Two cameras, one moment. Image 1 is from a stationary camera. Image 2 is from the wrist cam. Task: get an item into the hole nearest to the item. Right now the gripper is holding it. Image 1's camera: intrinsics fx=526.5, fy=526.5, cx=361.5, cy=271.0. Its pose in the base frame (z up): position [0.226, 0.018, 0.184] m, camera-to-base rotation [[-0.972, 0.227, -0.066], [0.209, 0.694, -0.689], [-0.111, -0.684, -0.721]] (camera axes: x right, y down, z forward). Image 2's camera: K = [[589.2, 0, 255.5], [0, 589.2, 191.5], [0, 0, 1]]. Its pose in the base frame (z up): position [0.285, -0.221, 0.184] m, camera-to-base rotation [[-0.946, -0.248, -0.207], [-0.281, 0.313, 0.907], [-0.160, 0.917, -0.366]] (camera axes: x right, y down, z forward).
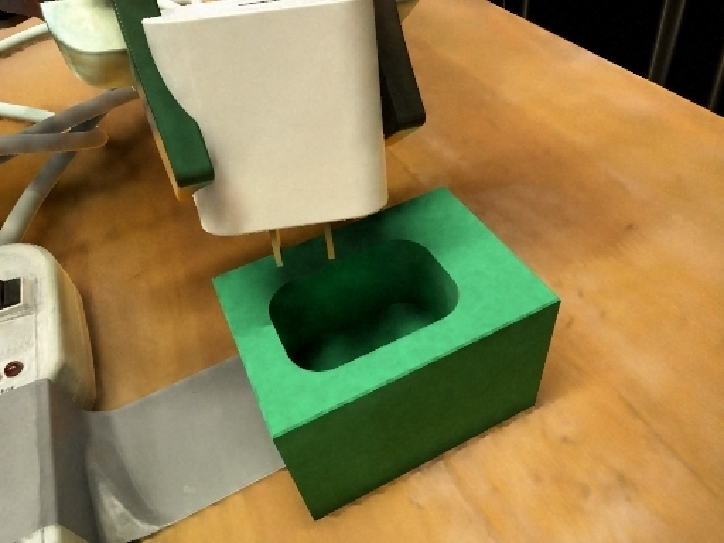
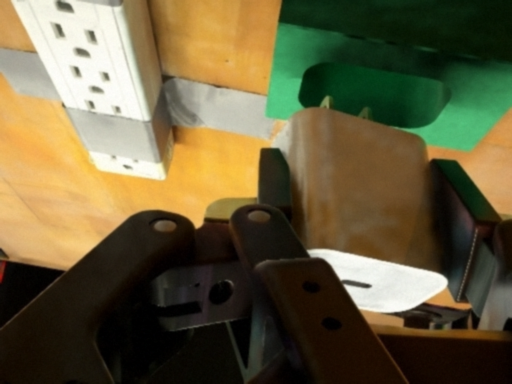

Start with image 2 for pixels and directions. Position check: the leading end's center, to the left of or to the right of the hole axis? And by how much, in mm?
7.8 mm left

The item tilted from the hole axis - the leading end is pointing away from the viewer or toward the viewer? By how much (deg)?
11° away

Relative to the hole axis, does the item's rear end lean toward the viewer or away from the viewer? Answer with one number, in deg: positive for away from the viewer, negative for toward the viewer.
-11

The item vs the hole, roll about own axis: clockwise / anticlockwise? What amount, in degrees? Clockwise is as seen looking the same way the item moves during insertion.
17° clockwise

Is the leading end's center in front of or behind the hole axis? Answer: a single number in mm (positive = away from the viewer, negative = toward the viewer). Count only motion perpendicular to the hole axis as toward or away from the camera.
-11.6

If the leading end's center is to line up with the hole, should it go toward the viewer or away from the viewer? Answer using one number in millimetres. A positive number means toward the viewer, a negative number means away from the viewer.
-11.6

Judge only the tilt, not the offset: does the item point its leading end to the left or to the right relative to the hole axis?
Left

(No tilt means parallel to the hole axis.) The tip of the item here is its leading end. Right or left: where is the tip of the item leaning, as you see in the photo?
left

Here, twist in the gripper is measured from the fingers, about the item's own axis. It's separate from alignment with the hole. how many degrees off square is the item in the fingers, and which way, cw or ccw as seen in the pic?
18° cw

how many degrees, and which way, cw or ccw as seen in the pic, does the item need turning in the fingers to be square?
18° ccw

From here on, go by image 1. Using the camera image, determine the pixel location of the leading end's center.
(306, 259)

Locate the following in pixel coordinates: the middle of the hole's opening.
(362, 299)

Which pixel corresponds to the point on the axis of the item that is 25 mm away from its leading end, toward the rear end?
(289, 164)

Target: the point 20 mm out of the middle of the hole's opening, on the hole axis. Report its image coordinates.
(353, 242)

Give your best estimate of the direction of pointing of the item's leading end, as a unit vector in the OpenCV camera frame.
[0.09, 0.83, 0.54]

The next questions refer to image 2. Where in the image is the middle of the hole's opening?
(371, 97)

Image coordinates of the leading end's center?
(345, 105)

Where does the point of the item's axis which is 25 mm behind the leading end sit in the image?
(349, 174)

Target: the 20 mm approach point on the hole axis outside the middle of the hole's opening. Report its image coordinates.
(365, 153)

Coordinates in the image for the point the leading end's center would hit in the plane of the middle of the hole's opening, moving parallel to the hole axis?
(348, 75)

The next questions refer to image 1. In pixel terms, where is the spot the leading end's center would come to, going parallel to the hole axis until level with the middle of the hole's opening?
(313, 287)
